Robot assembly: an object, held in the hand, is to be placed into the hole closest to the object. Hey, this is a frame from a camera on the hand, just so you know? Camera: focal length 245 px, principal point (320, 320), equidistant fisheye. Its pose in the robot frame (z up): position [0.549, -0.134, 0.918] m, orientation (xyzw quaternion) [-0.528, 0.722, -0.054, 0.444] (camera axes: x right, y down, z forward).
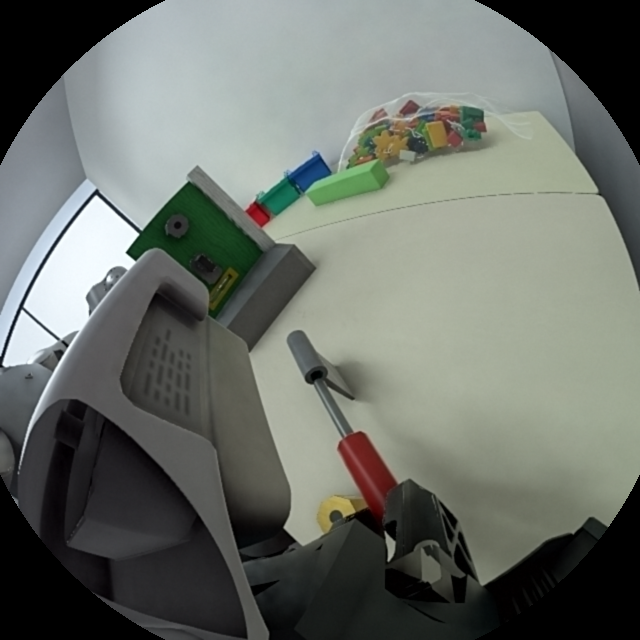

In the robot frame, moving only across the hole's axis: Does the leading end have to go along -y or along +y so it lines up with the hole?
-y
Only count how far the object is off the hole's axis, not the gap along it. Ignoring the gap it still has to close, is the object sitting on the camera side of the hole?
No
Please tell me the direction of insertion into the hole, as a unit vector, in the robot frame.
[0.92, 0.40, 0.00]
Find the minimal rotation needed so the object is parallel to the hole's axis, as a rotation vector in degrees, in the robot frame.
[0, 0, 0]
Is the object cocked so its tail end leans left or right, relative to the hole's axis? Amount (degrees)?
0°
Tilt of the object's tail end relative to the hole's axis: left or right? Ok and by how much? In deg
0°
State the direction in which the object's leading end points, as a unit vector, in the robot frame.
[0.92, 0.40, 0.00]
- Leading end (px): (317, 380)
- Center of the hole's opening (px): (316, 375)
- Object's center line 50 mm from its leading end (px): (351, 440)
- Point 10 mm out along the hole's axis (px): (322, 386)
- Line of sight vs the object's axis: 49°
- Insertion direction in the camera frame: [-0.37, -0.48, 0.80]
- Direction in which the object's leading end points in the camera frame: [-0.37, -0.48, 0.80]
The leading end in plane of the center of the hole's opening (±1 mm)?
Yes
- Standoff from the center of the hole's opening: 0.3 mm
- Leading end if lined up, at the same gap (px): (316, 376)
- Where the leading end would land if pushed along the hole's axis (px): (317, 380)
